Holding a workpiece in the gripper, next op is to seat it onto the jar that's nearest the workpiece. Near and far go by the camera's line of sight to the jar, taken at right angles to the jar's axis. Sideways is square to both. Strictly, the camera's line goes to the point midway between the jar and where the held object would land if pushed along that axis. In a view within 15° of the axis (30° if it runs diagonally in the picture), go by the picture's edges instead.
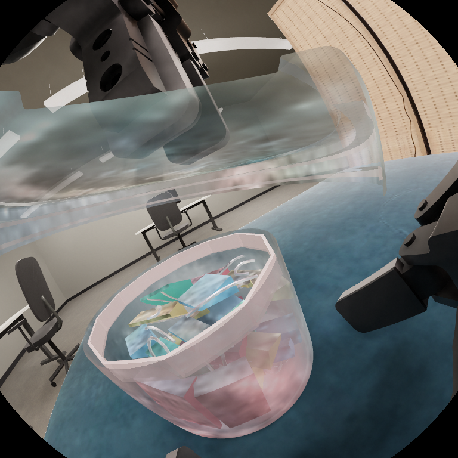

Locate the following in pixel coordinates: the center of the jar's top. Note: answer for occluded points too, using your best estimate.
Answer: [171, 282]
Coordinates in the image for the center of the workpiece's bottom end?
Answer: [165, 206]
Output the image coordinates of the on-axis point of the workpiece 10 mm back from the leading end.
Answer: [159, 172]
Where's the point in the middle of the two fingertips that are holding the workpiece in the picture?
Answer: [176, 126]
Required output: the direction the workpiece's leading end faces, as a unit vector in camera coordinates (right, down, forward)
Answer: [0.16, 0.97, 0.21]
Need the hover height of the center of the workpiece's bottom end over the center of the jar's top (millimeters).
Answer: 29.4
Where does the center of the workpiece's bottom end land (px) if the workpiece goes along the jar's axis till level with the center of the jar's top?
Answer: [211, 291]
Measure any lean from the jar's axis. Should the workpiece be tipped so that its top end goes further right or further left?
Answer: left
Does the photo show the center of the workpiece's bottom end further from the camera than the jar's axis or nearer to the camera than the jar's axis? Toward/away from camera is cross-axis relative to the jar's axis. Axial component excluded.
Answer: Nearer
